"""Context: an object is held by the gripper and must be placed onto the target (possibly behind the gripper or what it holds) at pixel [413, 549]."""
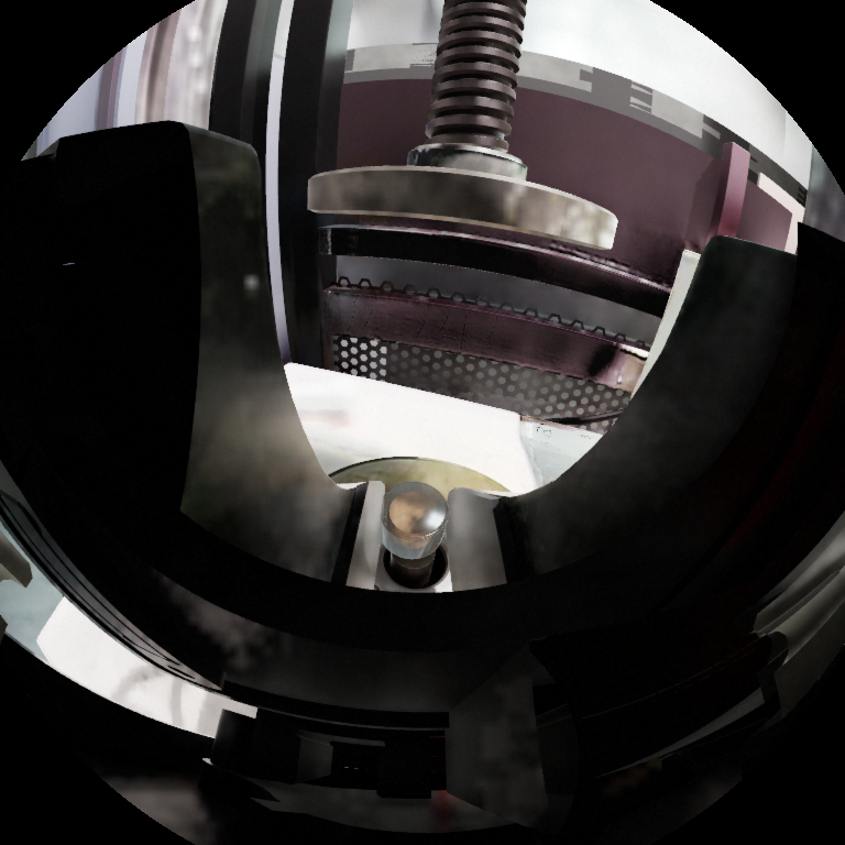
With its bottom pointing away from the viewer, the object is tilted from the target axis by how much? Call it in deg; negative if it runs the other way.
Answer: 5

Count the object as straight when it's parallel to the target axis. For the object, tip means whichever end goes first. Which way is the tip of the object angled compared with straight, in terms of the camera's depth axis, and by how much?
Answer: Away from the camera, 5°

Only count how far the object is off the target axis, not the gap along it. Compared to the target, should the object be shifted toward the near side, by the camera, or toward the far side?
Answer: Toward the near side, 2.1 mm.

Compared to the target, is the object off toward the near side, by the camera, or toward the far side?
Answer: Toward the far side, 2.1 mm.

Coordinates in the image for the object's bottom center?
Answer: (411, 530)

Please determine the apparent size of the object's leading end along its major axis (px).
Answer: 64 px

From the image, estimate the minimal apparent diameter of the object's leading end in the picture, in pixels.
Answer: 55 px

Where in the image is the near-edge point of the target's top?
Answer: (411, 569)

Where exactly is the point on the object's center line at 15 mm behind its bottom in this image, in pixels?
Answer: (414, 510)

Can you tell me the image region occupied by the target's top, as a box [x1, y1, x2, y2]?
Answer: [390, 530, 436, 568]

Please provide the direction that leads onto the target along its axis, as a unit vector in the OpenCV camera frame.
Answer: [-0.09, 0.78, 0.61]

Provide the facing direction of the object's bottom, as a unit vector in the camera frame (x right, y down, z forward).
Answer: [-0.09, 0.73, 0.68]

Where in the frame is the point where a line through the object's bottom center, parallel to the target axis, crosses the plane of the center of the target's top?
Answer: (409, 544)
